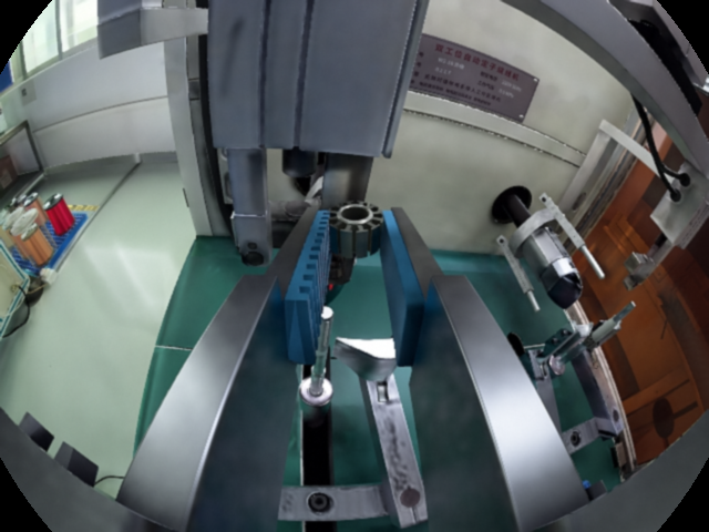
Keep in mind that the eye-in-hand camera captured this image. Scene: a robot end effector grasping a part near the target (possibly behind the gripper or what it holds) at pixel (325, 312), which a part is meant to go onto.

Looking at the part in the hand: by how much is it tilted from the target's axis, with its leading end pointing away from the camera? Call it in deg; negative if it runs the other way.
-4
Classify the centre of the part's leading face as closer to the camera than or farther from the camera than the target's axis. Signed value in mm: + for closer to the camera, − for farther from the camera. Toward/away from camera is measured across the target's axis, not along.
-1.5
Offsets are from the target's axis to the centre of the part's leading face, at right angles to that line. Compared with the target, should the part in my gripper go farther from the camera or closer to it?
It should go closer to the camera.
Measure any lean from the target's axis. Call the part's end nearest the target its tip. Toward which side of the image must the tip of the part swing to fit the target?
Left
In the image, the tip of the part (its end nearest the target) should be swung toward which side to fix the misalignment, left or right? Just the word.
left
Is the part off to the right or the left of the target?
It's off to the right.
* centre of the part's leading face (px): (354, 242)
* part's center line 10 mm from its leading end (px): (354, 216)
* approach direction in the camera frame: [-0.15, 0.67, 0.73]
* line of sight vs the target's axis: 33°
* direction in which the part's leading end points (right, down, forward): [0.00, 0.73, 0.68]
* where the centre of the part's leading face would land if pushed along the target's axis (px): (340, 311)
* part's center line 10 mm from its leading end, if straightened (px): (359, 218)
